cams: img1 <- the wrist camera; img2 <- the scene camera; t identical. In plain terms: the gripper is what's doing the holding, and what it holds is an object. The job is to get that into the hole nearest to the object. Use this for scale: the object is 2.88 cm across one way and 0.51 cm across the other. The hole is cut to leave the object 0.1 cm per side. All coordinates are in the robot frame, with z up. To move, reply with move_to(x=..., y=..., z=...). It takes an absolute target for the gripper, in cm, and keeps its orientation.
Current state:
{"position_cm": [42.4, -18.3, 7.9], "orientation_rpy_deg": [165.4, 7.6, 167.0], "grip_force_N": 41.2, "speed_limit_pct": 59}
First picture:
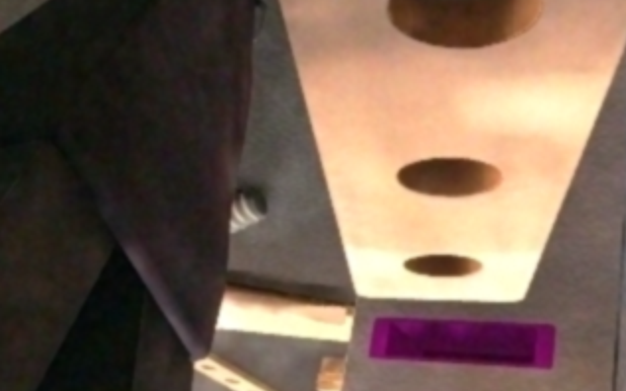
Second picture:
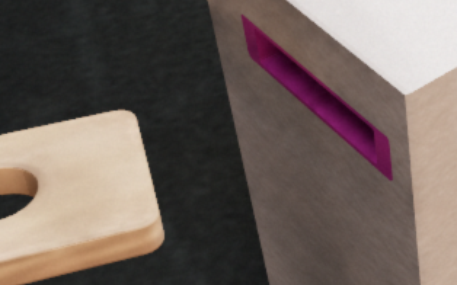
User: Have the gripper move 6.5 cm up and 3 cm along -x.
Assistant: move_to(x=39.4, y=-18.3, z=14.4)
